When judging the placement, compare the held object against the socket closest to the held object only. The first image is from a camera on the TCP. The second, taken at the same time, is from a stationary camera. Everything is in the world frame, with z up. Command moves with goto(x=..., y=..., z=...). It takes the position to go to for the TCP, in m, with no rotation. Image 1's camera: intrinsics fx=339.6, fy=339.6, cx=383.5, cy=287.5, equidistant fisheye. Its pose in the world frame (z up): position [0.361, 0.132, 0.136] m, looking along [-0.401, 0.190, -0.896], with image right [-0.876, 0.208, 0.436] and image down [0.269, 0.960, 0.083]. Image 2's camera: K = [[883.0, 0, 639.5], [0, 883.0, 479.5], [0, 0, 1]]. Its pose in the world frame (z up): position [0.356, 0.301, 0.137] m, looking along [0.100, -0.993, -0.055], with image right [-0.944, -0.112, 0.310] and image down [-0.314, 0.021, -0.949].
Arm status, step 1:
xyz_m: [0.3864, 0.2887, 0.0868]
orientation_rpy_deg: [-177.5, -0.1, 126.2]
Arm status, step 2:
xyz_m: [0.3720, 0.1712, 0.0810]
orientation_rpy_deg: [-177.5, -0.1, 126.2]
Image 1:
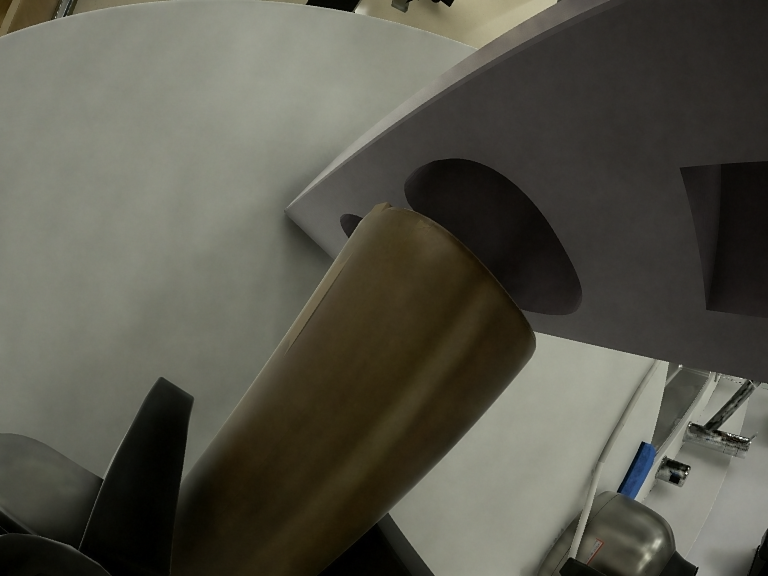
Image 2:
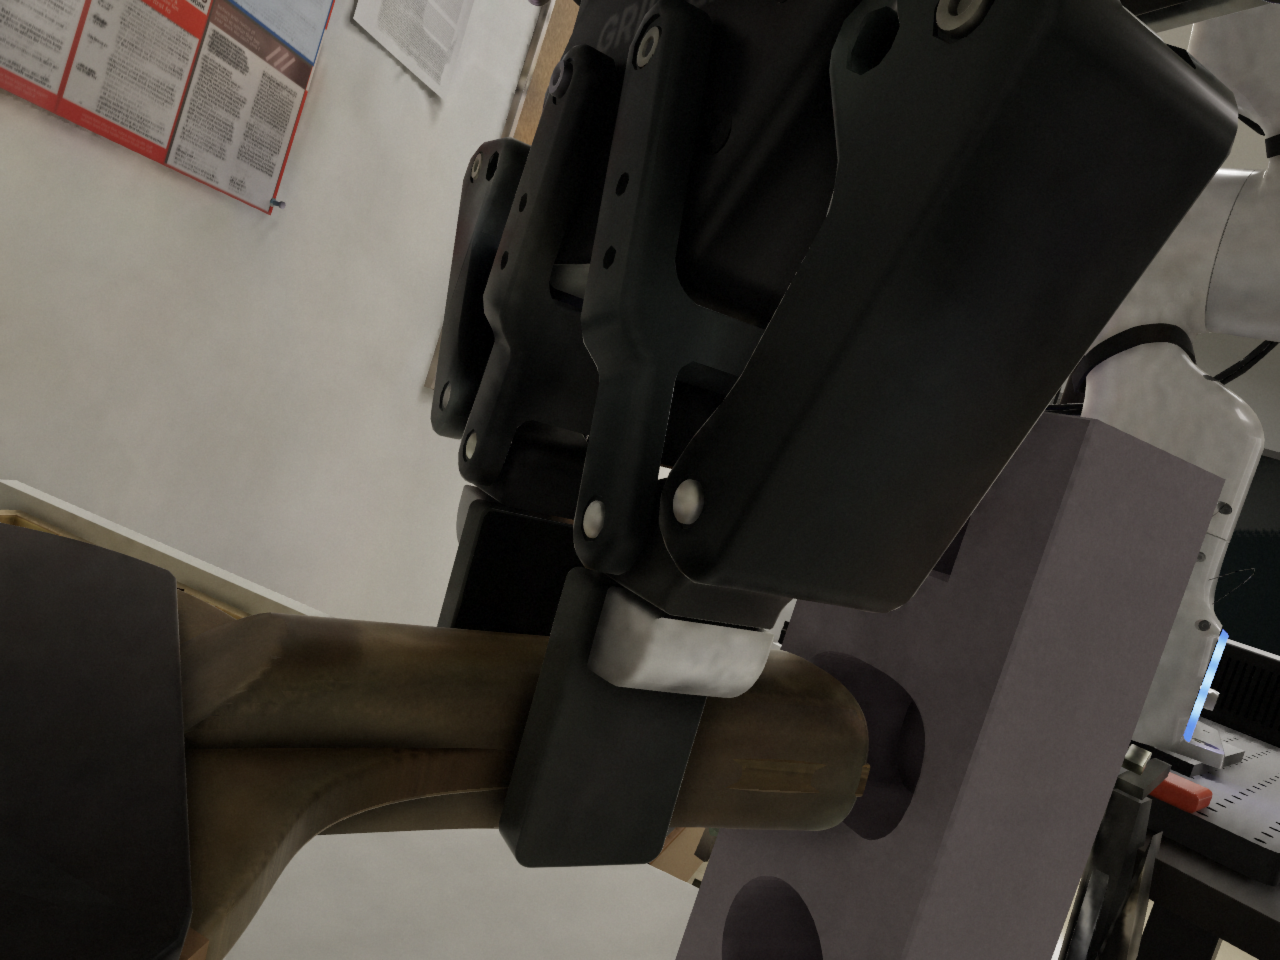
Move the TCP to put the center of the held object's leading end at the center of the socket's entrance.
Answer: goto(x=0.3643, y=0.1680, z=0.0819)

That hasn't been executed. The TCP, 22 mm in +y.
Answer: goto(x=0.3720, y=0.1932, z=0.0810)
